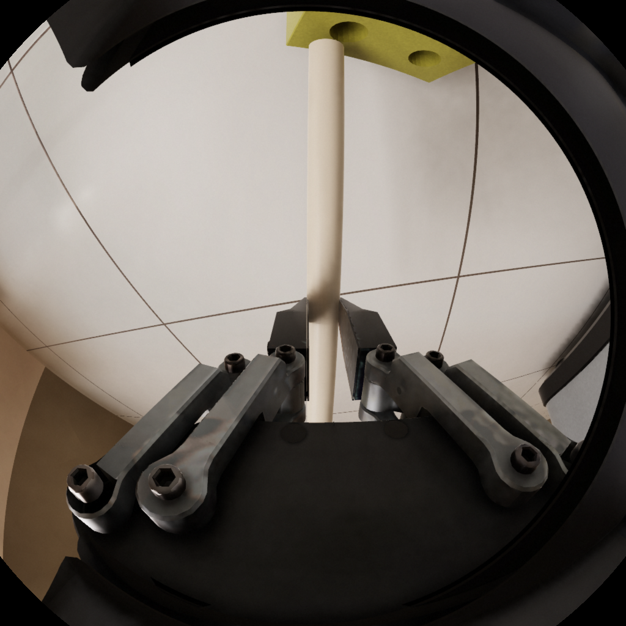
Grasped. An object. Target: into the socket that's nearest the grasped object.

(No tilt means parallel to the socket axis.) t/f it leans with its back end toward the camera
false
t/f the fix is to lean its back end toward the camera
true
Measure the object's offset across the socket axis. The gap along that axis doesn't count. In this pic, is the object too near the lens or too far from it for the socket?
Too far
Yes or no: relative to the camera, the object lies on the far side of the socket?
Yes
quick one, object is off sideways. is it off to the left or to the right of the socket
to the left
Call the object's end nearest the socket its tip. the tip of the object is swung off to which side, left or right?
right
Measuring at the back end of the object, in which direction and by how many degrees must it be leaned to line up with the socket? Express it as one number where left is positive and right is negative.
-2°
